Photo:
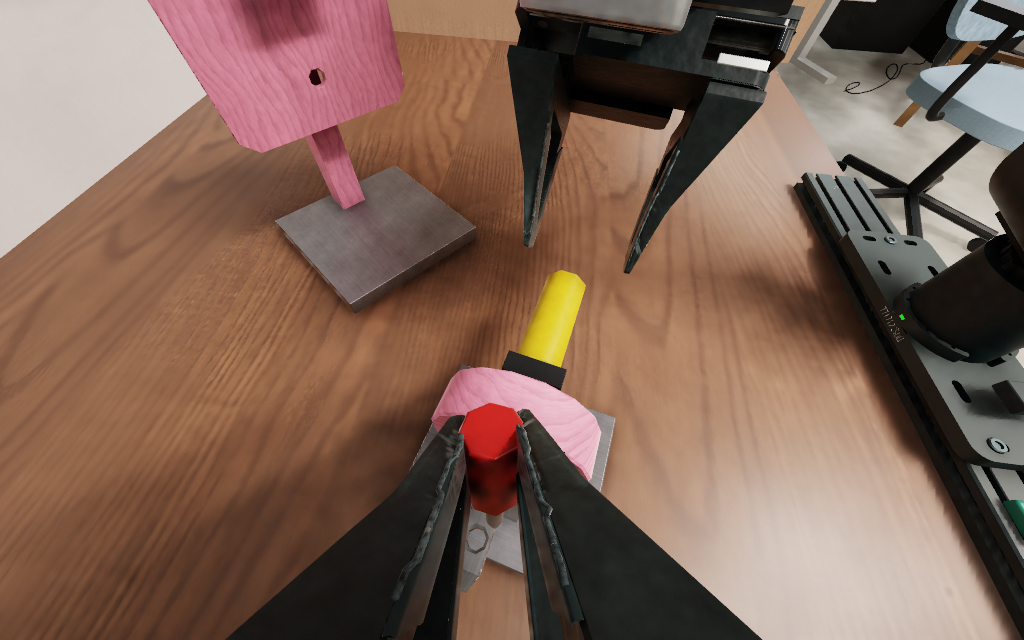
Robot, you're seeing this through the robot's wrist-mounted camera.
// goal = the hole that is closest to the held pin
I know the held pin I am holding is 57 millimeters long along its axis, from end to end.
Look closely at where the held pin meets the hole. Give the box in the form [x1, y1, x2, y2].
[450, 460, 550, 560]
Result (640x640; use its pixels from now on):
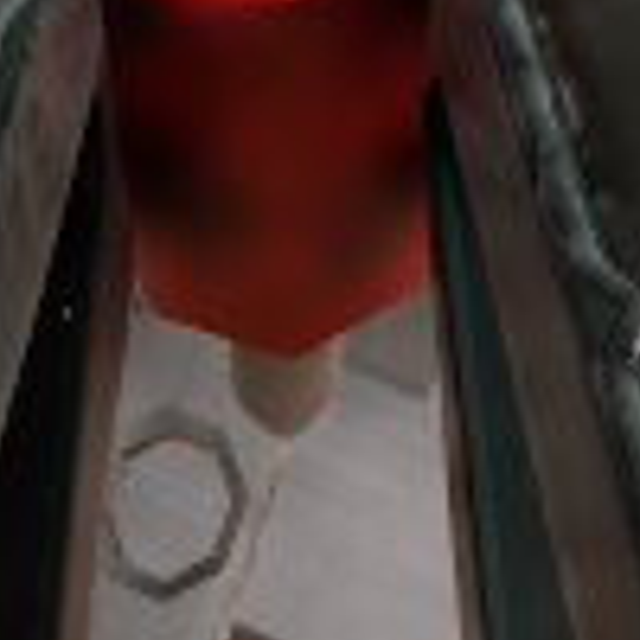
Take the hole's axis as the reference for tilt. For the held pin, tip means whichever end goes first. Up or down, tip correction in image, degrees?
Up 16°
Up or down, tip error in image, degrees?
Down 16°
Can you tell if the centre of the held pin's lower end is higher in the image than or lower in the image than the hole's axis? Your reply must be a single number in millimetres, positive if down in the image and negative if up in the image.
-3.2
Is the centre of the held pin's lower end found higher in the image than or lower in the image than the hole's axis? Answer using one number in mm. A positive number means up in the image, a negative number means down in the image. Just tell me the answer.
3.2
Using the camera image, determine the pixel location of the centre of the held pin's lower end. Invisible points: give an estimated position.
(286, 415)
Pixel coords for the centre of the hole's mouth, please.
(164, 501)
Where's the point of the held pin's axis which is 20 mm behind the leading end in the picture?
(282, 246)
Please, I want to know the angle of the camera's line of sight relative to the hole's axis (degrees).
4
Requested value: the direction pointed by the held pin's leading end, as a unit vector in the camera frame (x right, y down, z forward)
[-0.02, 0.76, 0.65]
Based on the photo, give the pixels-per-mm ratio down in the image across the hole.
20.5
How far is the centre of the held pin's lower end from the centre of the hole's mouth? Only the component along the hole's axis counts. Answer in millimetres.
Unclear from nearly end-on: about 2 to 18 mm. A look from the side would settle it.
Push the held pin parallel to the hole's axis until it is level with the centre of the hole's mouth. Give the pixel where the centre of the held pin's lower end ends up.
(288, 436)
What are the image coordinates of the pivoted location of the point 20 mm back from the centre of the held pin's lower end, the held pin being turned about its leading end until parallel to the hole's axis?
(282, 379)
